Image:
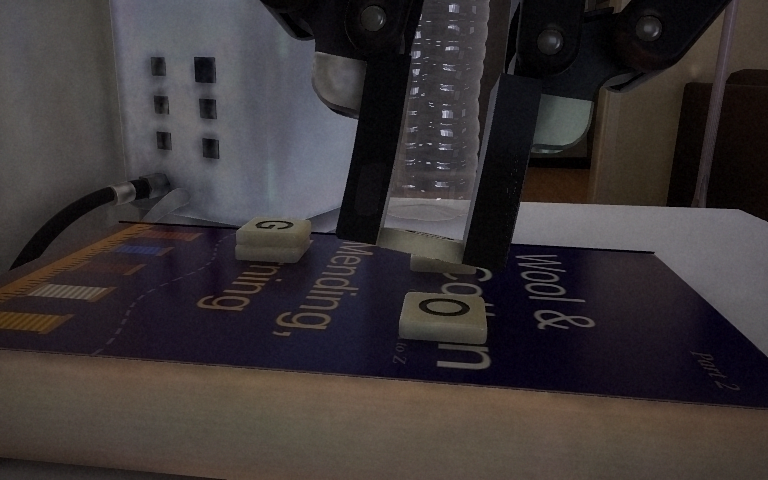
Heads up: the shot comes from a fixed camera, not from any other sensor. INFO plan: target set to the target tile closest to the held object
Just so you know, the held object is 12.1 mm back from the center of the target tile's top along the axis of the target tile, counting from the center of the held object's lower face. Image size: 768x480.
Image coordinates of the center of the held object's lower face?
(425,253)
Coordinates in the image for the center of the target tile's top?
(443,307)
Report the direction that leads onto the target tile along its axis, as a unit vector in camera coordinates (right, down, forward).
[-0.03, 0.96, 0.27]
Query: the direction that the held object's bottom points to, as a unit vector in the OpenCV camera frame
[-0.19, 0.98, 0.06]
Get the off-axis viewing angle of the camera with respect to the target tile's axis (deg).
68.5
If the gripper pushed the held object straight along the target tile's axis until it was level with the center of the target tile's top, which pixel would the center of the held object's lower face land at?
(423,303)
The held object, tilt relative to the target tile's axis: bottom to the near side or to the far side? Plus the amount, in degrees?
12.7° to the near side
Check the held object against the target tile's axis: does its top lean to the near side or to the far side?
far side
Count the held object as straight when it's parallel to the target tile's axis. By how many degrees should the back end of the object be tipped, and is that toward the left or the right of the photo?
8.1°, toward the left.
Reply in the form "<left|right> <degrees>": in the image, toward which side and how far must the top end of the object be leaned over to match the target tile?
left 8.1
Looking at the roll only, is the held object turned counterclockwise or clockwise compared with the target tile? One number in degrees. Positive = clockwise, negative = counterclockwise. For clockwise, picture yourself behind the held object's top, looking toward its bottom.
+12.4
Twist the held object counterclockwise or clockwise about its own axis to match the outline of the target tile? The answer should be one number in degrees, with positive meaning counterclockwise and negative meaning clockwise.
+12.4
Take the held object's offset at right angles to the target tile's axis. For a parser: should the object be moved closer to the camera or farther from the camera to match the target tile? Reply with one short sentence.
It should be moved closer to the camera.
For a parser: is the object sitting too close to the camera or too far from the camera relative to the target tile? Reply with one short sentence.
It is too far from the camera.
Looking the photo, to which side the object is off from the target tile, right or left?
Left
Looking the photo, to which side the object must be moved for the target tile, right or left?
Right
